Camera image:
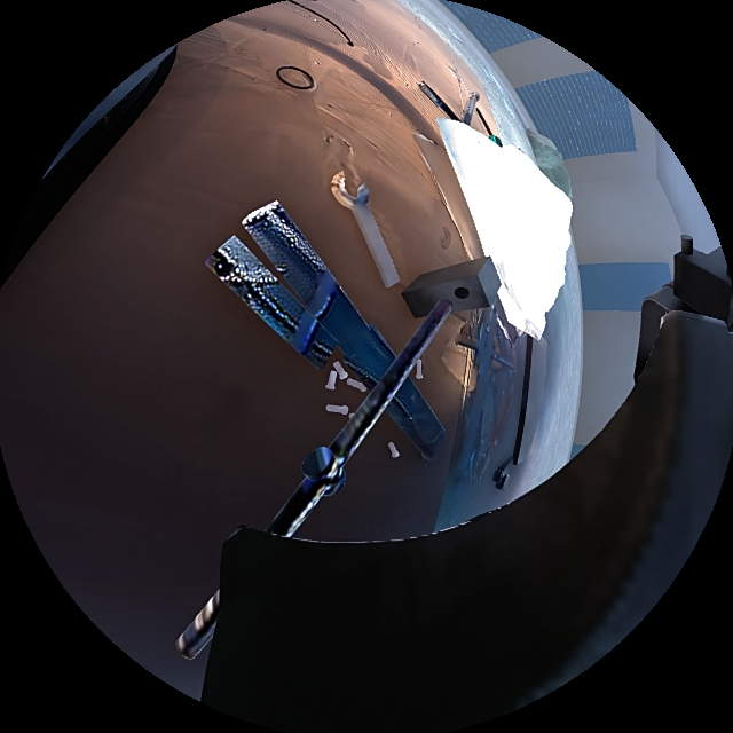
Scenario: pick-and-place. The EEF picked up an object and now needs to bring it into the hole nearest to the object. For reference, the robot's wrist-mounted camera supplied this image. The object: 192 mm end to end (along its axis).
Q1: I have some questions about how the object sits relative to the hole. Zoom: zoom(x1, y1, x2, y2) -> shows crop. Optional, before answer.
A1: zoom(390, 240, 510, 360)
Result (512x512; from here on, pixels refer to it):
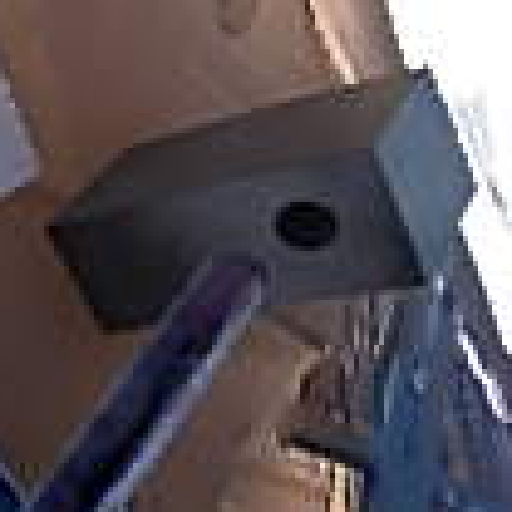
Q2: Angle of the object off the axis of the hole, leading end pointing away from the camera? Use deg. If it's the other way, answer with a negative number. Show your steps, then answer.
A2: Leading end at (235, 273)
30 mm back along its center line: (137, 421)
If it were straight, that would be at (121, 422)
The difference has a component of 9.4 px toward the camera
At about 6.04 px/mm, that's 9.4 / 6.04 = 1.6 mm
Its back end leans asin(1.6 / 30) = 3° that way, so its leading end points away from the camera
Answer: +3
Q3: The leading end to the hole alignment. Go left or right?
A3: Right
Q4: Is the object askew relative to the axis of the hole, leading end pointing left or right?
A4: Left
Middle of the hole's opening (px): (306, 225)
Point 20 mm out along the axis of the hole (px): (251, 303)
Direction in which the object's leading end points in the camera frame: [0.54, -0.67, 0.51]
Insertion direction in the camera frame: [0.59, -0.67, 0.46]
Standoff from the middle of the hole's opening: 20.6 mm
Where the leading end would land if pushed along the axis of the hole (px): (293, 196)
